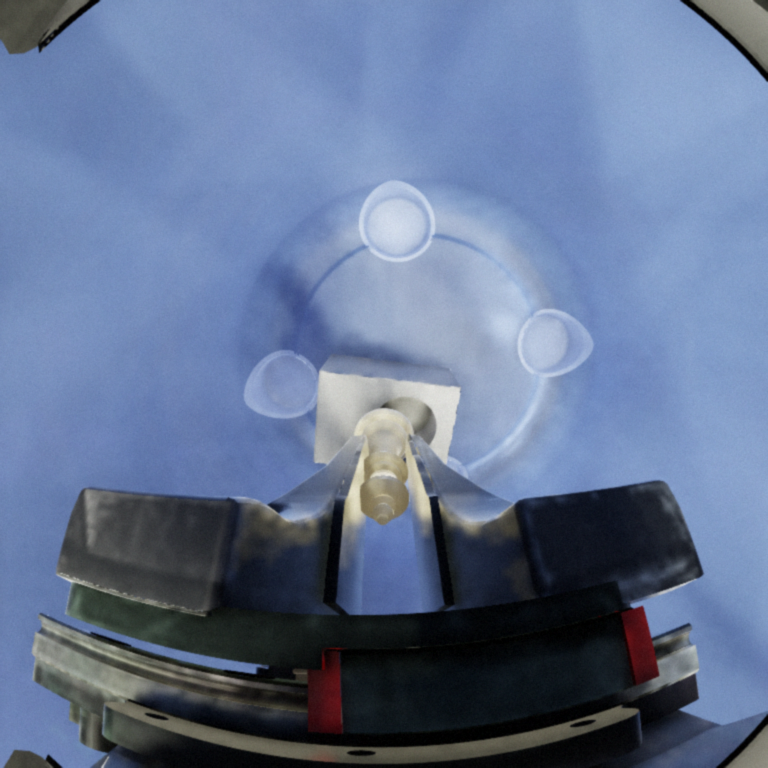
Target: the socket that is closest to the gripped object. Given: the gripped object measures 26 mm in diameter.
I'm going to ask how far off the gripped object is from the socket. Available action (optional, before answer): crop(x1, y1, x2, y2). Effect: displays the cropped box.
crop(310, 310, 550, 550)
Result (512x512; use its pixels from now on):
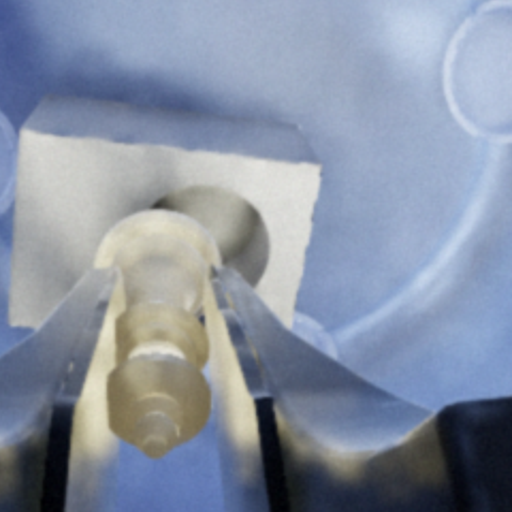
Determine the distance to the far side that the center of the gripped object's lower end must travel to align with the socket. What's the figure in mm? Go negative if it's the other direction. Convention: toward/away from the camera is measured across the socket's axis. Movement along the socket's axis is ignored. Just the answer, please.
3.1
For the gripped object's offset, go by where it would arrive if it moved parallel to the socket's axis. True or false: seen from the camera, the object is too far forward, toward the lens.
True
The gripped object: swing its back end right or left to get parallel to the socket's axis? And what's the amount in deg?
0°
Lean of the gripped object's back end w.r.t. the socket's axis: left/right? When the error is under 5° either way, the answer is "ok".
ok
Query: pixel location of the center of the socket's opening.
(202, 250)
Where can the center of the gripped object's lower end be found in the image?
(158, 267)
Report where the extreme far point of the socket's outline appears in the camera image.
(203, 311)
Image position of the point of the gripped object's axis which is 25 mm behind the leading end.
(157, 326)
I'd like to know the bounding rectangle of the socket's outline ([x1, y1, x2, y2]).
[133, 185, 269, 311]
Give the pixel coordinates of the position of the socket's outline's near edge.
(199, 184)
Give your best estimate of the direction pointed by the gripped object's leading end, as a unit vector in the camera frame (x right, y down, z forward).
[0.01, -0.29, 0.96]
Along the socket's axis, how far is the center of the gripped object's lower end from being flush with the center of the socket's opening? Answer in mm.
15.9 mm
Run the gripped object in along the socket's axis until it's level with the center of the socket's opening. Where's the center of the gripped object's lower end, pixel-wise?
(158, 239)
